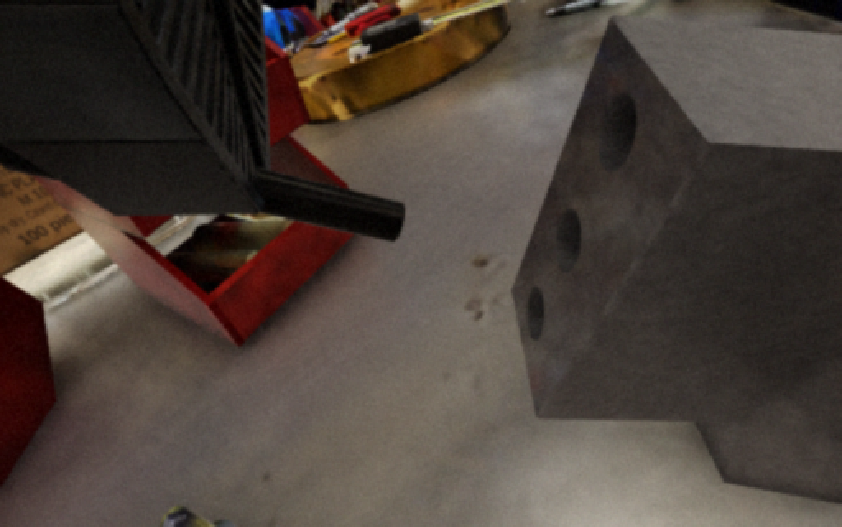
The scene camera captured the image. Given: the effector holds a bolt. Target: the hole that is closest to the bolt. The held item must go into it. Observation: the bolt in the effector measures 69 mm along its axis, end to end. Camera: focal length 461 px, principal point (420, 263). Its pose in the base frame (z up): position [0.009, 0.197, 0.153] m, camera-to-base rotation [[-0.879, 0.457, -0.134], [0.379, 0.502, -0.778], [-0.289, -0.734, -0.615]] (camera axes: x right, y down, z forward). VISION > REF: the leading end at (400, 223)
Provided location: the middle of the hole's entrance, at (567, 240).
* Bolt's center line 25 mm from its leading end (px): (275, 194)

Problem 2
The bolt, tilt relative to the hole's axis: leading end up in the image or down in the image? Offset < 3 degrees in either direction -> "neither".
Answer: Down

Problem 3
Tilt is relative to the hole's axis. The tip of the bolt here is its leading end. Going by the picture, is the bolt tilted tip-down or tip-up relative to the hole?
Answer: tip-down
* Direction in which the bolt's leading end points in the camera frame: [0.95, 0.20, 0.23]

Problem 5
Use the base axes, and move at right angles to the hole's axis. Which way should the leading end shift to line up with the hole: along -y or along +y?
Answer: +y

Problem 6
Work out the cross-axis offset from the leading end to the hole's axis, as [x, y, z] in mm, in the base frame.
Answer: [1.4, 3.9, 0.4]
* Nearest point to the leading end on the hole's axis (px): (400, 233)

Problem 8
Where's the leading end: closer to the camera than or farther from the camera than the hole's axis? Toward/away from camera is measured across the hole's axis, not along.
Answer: Farther

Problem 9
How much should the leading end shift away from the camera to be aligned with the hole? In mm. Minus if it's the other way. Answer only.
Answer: -3.7
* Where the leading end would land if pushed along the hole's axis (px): (561, 230)

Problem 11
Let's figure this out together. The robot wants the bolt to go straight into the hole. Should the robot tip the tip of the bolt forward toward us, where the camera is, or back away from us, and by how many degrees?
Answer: Forward toward us, 9 degrees.

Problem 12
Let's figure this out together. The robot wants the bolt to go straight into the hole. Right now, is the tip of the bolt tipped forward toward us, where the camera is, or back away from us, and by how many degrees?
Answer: Back away from us, 9 degrees.

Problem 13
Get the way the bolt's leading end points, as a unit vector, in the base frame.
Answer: [-0.78, 0.28, -0.57]
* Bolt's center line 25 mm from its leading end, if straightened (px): (276, 217)

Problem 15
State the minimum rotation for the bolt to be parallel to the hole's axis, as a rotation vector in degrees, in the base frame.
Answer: [5, 12, -1]

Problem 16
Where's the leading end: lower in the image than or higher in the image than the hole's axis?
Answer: Higher

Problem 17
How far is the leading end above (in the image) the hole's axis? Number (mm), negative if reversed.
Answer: +2.0
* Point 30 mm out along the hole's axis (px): (421, 234)
